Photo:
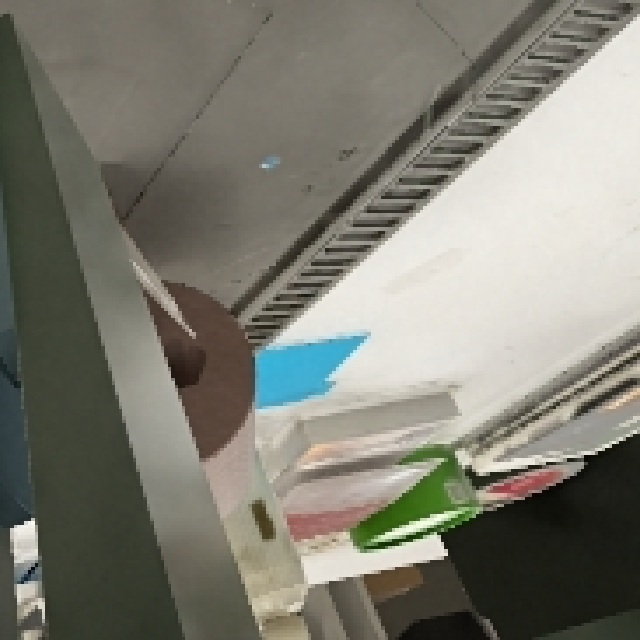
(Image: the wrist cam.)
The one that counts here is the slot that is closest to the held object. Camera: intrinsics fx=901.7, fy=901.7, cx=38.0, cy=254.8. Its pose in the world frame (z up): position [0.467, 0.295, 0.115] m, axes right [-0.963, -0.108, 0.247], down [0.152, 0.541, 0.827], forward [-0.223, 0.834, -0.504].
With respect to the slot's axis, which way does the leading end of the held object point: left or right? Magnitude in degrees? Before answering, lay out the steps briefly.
Leading end at (143, 349)
10 mm back along its center line: (126, 325)
If it were straight, that would be at (137, 327)
The difference has a component of 10.0 px left
At about 5.85 px/mm, that's 10.0 / 5.85 = 1.7 mm
Its tail end leans asin(1.7 / 10) = 10° that way, so its leading end points right
So: right, 10 degrees

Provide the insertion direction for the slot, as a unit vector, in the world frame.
[-0.31, 0.95, 0.00]

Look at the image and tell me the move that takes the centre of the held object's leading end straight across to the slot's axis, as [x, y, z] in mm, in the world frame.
[0.0, 0.0, 0.5]

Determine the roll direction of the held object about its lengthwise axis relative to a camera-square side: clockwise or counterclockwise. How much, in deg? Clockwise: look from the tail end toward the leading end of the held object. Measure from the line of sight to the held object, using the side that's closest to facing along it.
clockwise, 21 degrees
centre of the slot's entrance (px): (149, 372)
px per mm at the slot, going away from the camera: 5.0
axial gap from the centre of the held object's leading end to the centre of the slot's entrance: 10.4 mm
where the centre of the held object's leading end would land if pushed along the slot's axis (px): (148, 370)
